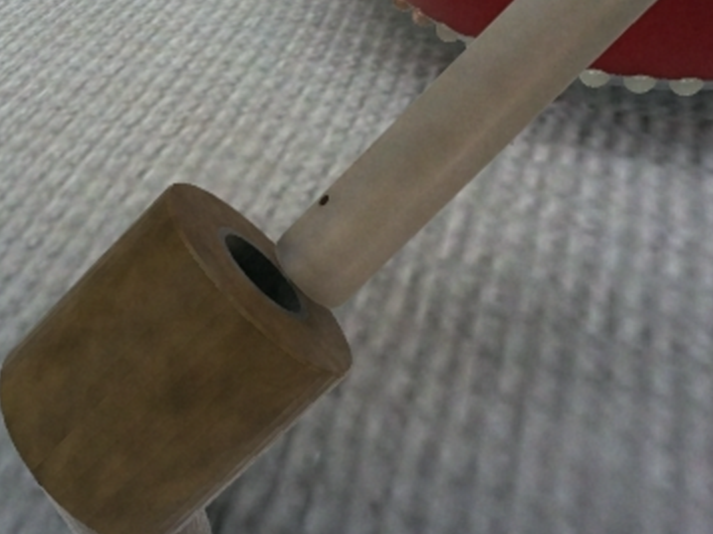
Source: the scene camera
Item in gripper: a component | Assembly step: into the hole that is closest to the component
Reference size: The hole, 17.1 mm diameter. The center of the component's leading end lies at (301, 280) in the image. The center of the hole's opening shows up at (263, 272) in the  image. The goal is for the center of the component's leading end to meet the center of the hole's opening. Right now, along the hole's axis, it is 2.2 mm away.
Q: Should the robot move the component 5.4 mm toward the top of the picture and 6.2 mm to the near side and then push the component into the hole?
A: Yes. It's already straight, so go ahead.

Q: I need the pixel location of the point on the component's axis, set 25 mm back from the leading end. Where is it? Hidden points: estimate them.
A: (406, 176)

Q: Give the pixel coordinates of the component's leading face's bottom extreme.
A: (332, 312)

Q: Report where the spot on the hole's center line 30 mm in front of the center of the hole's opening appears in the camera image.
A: (395, 142)

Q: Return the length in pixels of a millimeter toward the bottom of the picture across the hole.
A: 6.2

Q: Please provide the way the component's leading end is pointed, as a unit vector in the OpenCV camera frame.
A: [-0.69, 0.71, 0.15]

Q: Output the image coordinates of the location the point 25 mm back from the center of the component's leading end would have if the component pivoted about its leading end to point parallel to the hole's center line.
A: (407, 177)

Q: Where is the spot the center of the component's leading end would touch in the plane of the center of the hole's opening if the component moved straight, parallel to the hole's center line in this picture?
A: (292, 289)
